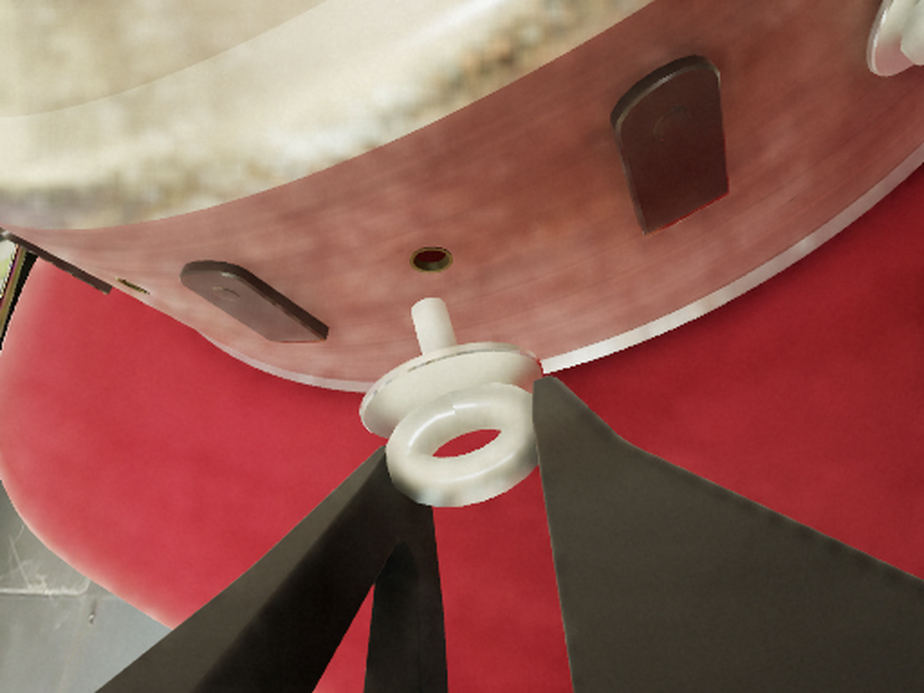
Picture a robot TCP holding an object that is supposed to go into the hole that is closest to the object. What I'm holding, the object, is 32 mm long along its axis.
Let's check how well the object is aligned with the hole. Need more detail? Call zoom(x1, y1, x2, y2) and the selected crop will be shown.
zoom(260, 100, 720, 560)
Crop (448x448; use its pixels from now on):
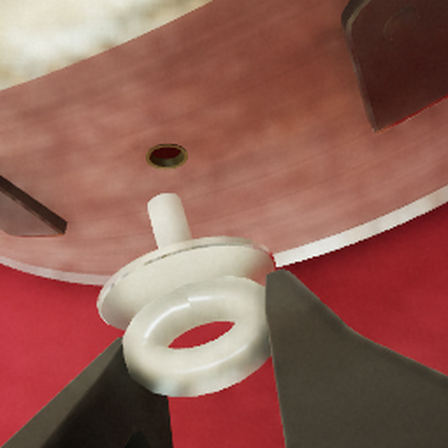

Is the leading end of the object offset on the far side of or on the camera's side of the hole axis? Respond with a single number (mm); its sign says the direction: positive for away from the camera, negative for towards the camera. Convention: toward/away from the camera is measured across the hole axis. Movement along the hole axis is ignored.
-8.0

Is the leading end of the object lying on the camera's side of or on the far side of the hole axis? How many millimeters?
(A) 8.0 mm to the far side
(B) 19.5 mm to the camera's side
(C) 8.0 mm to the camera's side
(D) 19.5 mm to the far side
C

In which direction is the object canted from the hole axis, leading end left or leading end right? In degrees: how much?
11.0° left

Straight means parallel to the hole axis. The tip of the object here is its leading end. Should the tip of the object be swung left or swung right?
It should be swung right.

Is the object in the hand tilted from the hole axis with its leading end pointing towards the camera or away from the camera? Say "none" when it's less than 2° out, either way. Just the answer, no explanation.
away
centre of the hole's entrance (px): (166, 157)
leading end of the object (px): (163, 203)
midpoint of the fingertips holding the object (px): (213, 335)
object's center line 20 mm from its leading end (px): (195, 313)
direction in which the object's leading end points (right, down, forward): [-0.26, -0.84, 0.48]
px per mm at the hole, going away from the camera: 3.1
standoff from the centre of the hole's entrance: 14.5 mm
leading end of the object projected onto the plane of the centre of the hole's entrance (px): (160, 131)
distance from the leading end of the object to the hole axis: 8.1 mm
